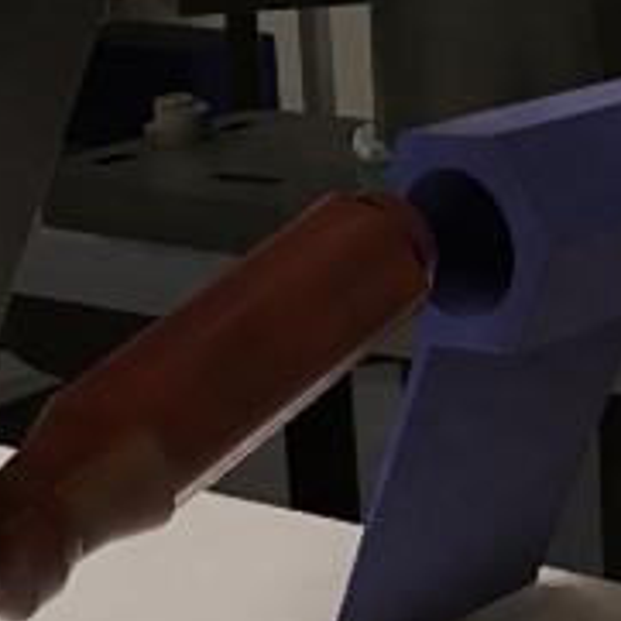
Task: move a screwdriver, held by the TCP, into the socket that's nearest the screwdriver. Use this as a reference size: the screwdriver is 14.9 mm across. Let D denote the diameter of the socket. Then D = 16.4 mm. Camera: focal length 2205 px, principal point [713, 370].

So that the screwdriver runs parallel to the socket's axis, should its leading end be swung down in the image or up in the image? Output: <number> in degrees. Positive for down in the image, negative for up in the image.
16
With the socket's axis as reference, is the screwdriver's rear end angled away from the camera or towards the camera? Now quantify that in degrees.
1° towards
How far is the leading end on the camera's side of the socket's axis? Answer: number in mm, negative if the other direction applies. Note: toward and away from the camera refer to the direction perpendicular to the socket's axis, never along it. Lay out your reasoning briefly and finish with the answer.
Leading end at [401, 232], socket at [455, 244]
Gap along the axis ≈ 10.6 mm
Pushed straight in, it lands at [473, 211]
Its miss has a component of 26.6 px towards the camera
Scale that way ≈ 6.74 px/mm
Offset = 26.6 / 6.74 = 3.9 mm
Final answer: 3.9
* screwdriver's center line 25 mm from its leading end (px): [242, 357]
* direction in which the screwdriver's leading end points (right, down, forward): [0.49, -0.50, 0.72]
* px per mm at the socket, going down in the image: 9.6
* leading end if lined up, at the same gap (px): [383, 265]
